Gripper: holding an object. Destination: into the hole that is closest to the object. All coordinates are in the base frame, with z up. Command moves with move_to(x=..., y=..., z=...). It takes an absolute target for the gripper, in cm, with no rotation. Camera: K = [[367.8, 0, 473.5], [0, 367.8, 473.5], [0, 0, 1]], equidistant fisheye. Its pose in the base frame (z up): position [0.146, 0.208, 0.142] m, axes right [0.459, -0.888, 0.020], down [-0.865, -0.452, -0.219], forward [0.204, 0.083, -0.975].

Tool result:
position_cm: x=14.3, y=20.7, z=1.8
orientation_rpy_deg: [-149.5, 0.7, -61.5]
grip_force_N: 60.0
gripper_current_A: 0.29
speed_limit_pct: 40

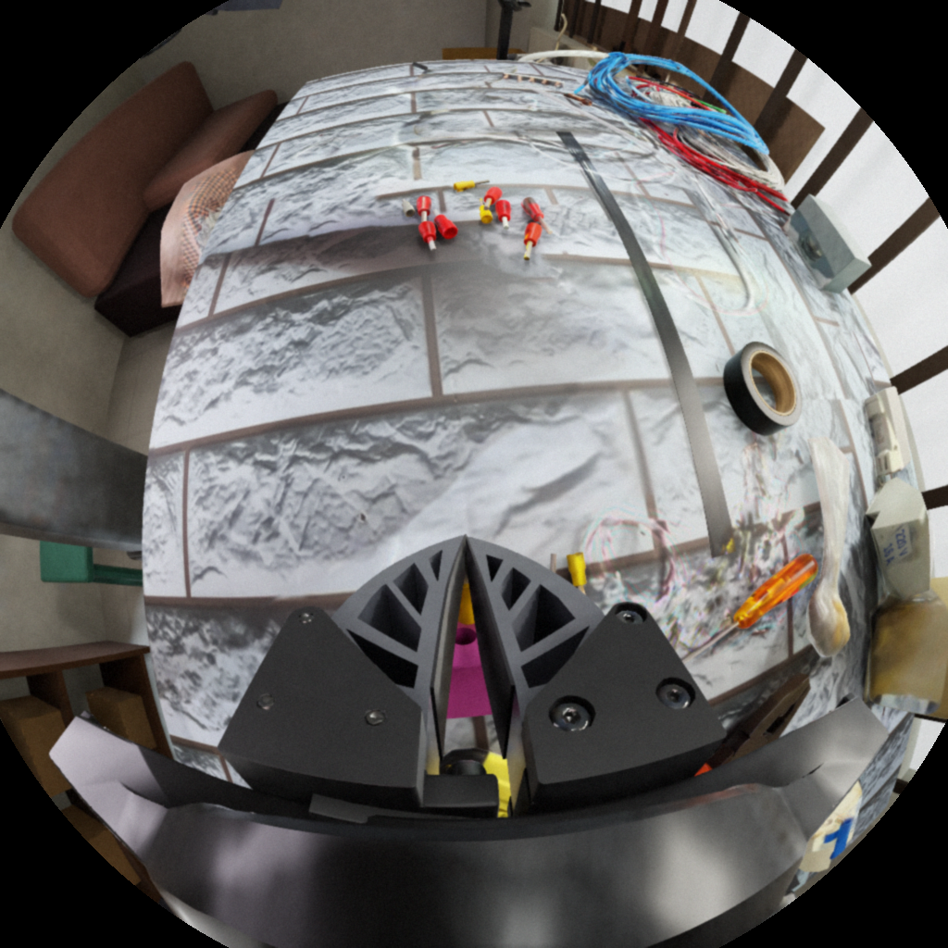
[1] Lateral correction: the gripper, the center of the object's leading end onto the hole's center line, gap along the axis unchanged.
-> move_to(x=13.8, y=20.6, z=2.6)

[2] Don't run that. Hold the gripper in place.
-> move_to(x=14.3, y=20.7, z=1.8)
